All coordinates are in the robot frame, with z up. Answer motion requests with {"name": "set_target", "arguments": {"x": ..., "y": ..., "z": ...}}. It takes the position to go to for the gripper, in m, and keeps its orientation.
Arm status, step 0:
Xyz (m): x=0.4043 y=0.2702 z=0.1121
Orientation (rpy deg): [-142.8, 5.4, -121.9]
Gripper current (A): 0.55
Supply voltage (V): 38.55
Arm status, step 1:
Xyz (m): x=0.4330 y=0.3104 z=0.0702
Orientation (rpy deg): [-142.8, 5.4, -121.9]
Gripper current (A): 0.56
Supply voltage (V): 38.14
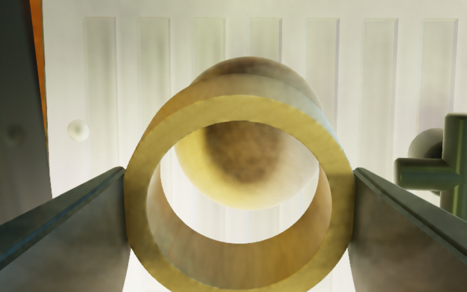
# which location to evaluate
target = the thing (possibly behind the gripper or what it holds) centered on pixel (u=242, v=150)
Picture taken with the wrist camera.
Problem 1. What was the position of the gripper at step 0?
x=0.4043 y=0.2702 z=0.1121
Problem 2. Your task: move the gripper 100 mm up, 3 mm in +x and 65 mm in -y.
{"name": "set_target", "arguments": {"x": 0.4360, "y": 0.2454, "z": 0.1702}}
